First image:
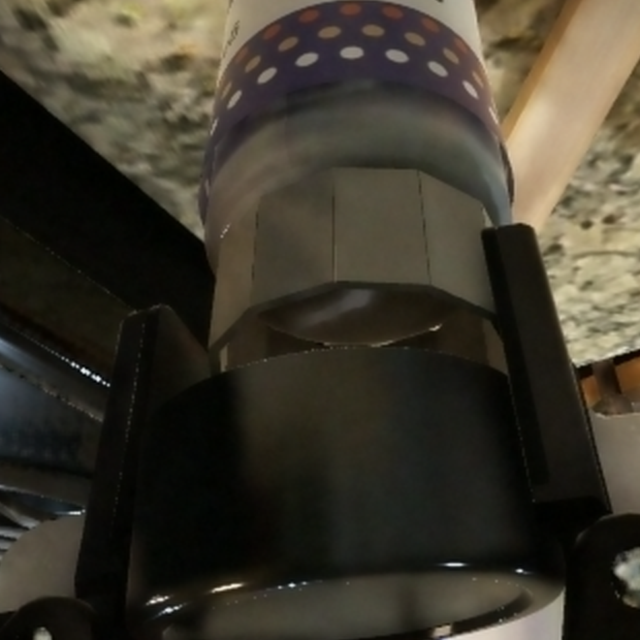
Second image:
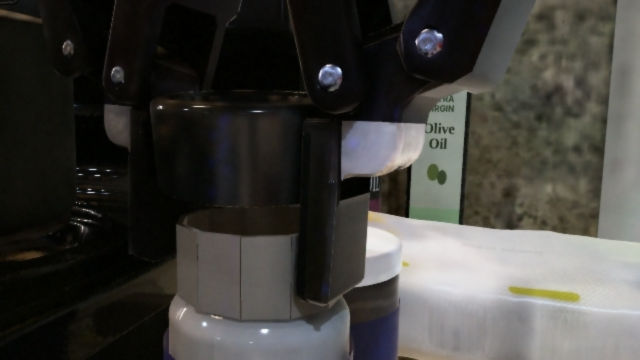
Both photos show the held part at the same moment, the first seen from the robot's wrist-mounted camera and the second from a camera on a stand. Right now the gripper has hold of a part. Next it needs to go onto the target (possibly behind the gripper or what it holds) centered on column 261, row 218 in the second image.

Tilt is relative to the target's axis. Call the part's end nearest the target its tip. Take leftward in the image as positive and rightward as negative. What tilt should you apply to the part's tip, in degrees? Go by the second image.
3°

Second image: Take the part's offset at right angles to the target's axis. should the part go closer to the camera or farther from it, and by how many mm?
closer to the camera, 2.8 mm

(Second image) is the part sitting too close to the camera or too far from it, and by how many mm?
too far from the camera, 2.8 mm

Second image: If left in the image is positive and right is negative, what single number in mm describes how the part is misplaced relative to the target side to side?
+1.6 mm

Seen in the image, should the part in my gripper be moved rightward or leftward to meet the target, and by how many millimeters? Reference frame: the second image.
Rightward, 1.6 mm

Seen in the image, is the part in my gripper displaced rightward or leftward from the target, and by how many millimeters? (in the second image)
Leftward, 1.6 mm

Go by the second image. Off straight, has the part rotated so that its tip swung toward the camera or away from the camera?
Away from the camera

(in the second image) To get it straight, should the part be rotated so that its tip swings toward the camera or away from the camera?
Toward the camera

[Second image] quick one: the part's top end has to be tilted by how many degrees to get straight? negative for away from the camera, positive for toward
-6°
